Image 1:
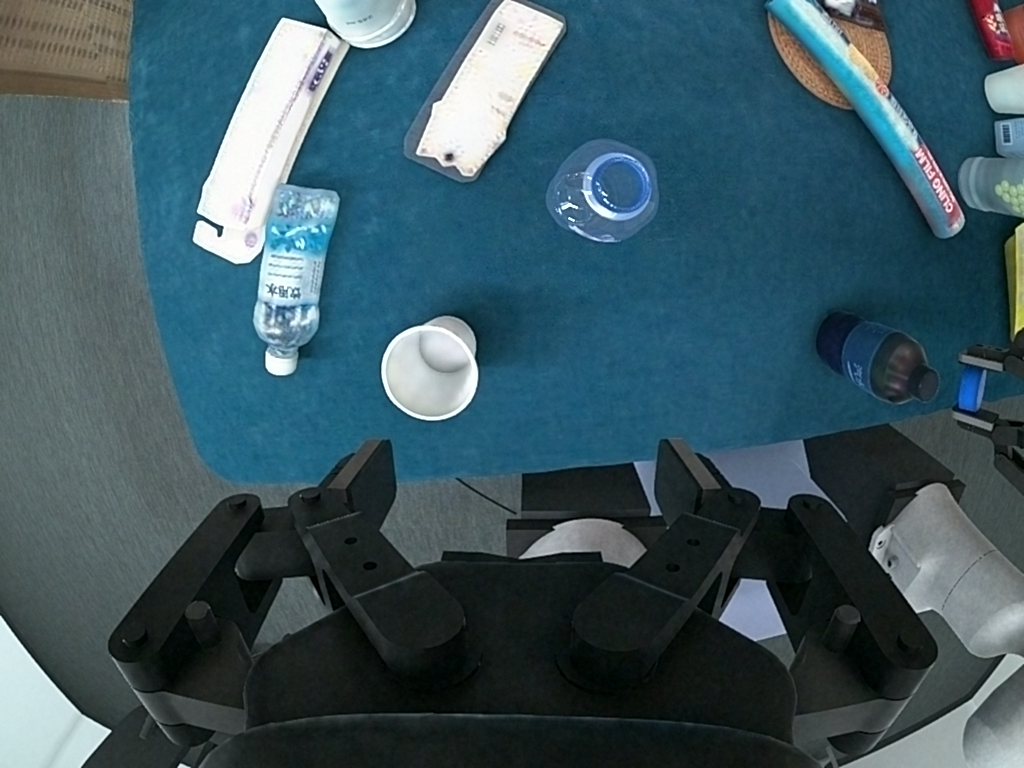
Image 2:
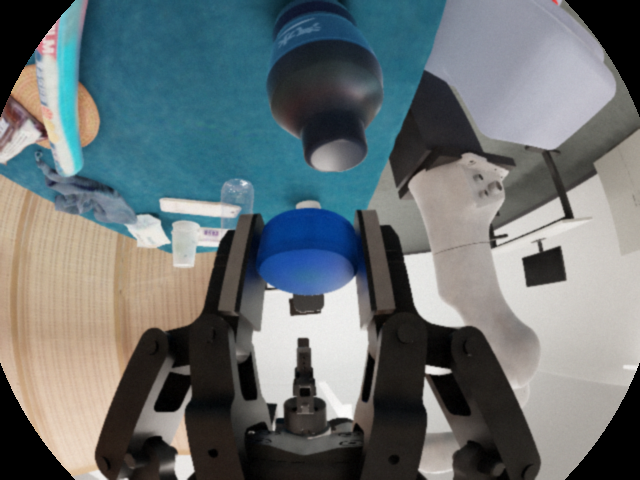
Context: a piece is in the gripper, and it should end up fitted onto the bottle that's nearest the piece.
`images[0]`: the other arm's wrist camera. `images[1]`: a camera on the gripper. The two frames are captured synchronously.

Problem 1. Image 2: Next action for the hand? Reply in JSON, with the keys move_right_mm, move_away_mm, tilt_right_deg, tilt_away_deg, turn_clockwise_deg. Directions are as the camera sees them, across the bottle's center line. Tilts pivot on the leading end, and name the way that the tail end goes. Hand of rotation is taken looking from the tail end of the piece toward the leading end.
{"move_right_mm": 14.6, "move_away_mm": 2.3, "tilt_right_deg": 2, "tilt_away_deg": 25, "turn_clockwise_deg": 0}
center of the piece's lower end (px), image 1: (964, 384)
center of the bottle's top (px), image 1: (930, 386)
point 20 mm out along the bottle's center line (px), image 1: (946, 396)
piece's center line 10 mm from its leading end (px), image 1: (976, 387)
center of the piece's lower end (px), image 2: (308, 240)
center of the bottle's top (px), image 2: (336, 157)
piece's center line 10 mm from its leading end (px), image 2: (308, 263)
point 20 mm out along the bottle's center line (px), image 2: (342, 199)
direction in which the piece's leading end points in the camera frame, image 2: [-0.02, -0.77, 0.64]
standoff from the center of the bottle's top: 35.5 mm
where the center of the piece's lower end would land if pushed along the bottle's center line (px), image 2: (302, 158)
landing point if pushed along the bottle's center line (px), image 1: (934, 368)
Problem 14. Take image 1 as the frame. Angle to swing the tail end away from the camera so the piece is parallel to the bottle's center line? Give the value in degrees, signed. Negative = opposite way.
-22
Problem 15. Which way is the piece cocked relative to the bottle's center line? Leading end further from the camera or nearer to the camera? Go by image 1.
nearer
